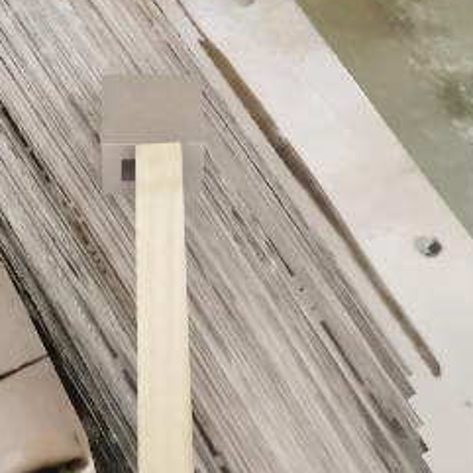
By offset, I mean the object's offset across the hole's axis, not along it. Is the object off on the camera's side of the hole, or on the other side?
the camera's side
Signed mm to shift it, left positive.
3.4 mm
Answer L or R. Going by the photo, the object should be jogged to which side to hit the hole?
L
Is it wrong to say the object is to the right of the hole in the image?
No
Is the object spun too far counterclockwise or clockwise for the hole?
Counterclockwise
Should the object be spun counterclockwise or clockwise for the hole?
Clockwise
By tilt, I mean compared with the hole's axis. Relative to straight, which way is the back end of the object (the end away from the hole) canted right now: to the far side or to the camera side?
Far side
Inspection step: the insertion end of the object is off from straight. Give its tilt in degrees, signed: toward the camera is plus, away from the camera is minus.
12°
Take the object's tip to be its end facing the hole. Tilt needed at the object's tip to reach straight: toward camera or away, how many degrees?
Away, 12°
